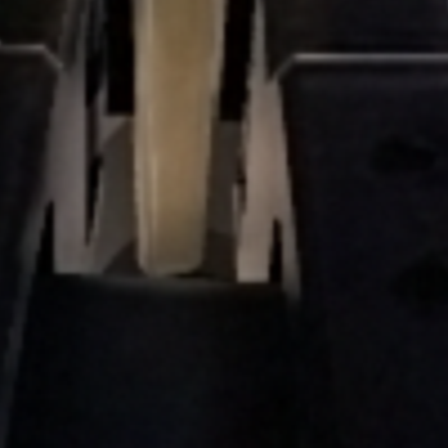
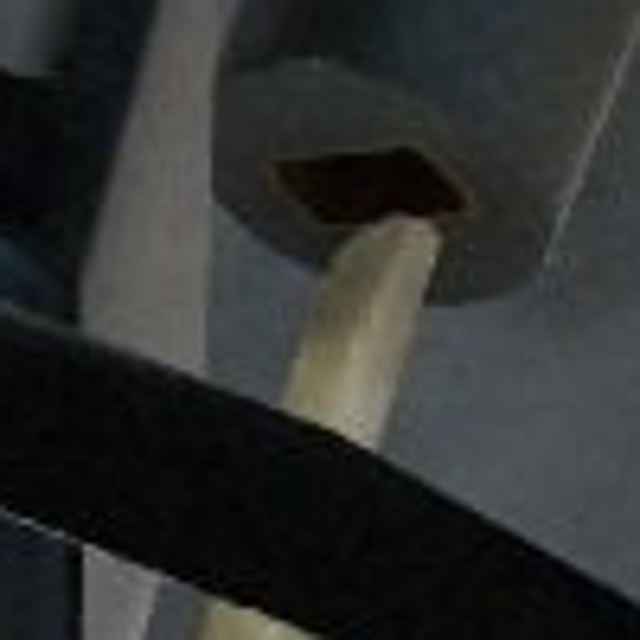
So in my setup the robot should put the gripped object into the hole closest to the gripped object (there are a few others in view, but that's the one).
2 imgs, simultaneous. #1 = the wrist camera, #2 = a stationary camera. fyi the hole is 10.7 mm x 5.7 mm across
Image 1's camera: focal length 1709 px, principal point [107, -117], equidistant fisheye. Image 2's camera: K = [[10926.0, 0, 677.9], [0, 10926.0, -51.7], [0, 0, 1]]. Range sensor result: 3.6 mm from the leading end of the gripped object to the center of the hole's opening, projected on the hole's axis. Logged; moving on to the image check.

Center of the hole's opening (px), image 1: [192, 291]
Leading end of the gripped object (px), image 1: [169, 268]
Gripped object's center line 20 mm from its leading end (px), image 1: [175, 139]
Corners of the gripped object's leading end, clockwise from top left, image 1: [137, 266], [196, 255], [202, 270], [142, 281]
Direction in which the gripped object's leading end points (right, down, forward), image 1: [0.00, 0.83, 0.56]
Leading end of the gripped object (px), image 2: [391, 233]
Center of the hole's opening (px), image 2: [369, 187]
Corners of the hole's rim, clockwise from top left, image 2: [264, 162], [422, 145], [475, 212], [317, 227]
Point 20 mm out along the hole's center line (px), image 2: [248, 478]
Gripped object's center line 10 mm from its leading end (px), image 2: [342, 377]
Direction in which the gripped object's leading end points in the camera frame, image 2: [0.25, -0.76, 0.61]
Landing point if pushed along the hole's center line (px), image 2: [413, 181]
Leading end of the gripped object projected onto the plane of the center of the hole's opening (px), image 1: [166, 289]
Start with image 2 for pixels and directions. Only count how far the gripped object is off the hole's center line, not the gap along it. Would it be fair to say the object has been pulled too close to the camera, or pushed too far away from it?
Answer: pulled
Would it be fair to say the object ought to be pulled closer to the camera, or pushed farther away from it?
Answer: pushed
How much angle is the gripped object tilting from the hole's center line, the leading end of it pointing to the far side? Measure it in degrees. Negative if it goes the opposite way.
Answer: 3
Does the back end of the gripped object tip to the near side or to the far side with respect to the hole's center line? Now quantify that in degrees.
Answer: 3° to the near side
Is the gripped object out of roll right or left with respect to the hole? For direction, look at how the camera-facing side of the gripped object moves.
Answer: Left
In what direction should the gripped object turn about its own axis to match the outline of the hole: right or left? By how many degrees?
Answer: 18° right
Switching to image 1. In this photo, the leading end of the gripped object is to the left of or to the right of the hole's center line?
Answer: Left
